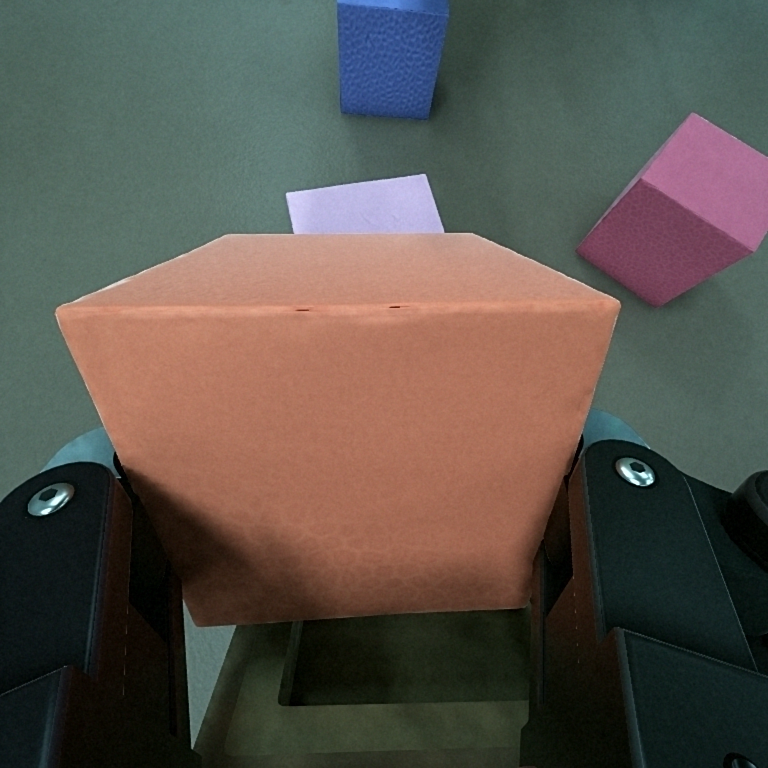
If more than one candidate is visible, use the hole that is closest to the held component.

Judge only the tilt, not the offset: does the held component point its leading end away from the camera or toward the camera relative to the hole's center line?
Away
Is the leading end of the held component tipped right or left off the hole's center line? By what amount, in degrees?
Right, 2°
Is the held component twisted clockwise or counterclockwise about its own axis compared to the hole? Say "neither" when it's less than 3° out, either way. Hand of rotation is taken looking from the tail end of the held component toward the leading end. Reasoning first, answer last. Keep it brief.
Across its leading end, its midline runs from (239, 503) to (482, 492)
Matched to the hole, that would run from (239, 502) to (483, 493)
So it's rolled about 1° counterclockwise
Answer: neither
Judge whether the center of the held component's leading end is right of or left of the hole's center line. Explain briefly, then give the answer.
Leading end at (363, 498), hole at (429, 569)
Gap along the axis ≈ 19.0 mm
Pushed straight in, it lands at (361, 558)
Its miss has a component of 68.6 px left
Scale that way ≈ 3.73 px/mm
Offset = 68.6 / 3.73 = 18.4 mm
Answer: Left
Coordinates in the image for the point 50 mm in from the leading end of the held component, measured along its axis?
(356, 309)
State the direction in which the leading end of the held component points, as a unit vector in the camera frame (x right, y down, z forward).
[0.00, 0.87, 0.49]
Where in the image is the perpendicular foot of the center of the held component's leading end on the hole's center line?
(435, 507)
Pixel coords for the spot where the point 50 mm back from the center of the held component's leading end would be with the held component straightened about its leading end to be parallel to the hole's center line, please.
(370, 299)
